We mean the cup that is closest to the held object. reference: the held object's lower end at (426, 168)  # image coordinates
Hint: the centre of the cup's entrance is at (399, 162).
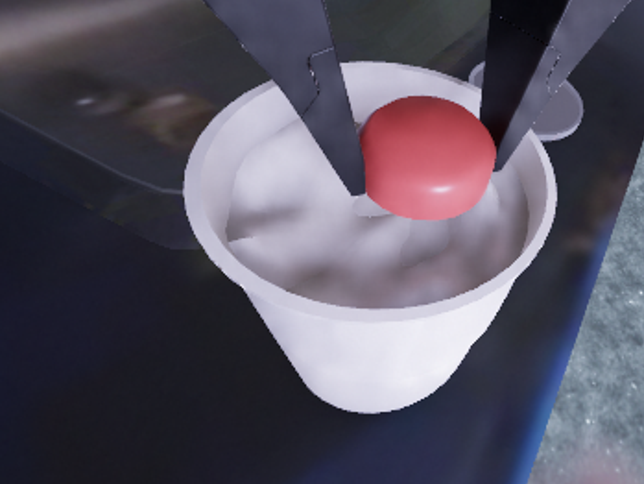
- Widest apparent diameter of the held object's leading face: 133 px
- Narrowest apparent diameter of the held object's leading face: 95 px
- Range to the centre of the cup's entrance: 15.3 cm
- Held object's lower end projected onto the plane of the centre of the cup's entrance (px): (425, 175)
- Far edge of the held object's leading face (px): (429, 125)
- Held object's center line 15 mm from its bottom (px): (430, 136)
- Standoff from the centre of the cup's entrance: 4 mm
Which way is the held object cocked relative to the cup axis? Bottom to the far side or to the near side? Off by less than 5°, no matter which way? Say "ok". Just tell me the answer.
ok
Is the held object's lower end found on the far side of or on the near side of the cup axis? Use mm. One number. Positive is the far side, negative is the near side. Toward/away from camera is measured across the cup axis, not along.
-5
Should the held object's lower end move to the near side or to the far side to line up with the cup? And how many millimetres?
Far side, 5 mm
